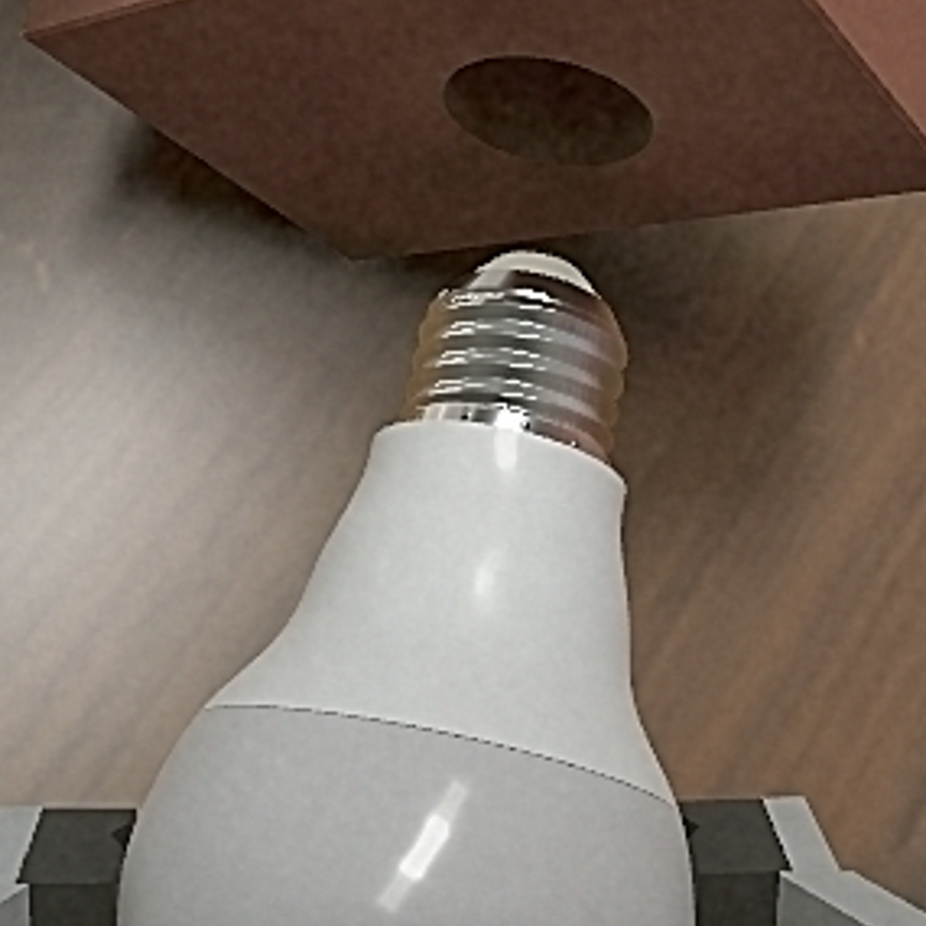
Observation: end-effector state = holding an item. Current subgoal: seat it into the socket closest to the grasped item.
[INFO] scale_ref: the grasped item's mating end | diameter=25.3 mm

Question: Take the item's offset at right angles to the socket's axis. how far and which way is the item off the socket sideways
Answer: 2.9 mm right
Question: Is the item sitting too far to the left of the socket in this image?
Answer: No
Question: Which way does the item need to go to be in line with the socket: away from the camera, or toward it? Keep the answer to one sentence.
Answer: It needs to go toward the camera.
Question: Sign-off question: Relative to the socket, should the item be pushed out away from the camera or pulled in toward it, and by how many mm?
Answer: In toward the camera, 5.5 mm
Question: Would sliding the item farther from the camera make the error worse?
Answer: Yes
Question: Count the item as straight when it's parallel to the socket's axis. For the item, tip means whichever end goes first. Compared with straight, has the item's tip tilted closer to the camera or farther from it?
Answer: Farther from the camera.
